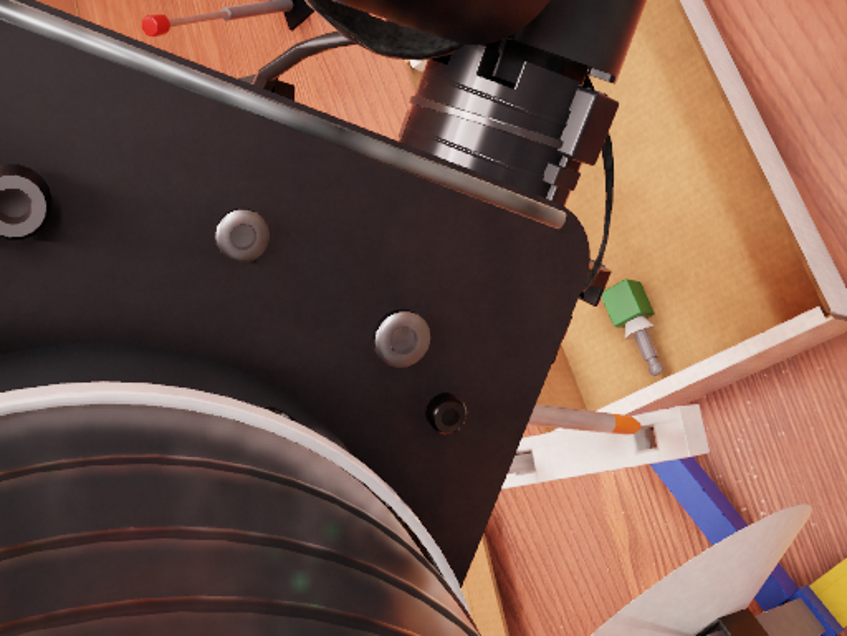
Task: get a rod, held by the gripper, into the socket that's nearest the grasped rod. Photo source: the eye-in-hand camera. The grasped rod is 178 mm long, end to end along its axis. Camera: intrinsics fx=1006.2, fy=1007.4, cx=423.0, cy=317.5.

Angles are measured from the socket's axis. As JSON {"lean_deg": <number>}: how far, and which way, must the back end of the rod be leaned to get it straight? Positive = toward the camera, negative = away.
{"lean_deg": 7.9}
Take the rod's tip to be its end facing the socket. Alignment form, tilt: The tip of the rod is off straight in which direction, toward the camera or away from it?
The tip is off straight by 7.9° toward the camera.
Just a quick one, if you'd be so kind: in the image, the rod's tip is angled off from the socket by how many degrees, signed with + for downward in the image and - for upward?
+6.0°
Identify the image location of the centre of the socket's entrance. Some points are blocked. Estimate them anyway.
[644, 439]
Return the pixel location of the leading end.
[637, 426]
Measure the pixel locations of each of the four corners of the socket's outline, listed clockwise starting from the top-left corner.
[631, 430], [652, 426], [657, 448], [636, 452]
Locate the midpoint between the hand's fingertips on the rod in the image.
[75, 339]
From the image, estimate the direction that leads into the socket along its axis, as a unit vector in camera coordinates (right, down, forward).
[0.61, 0.06, 0.79]
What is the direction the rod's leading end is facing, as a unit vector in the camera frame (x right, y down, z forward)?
[0.71, 0.14, 0.69]
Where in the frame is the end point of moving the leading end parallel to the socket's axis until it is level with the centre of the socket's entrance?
[644, 425]
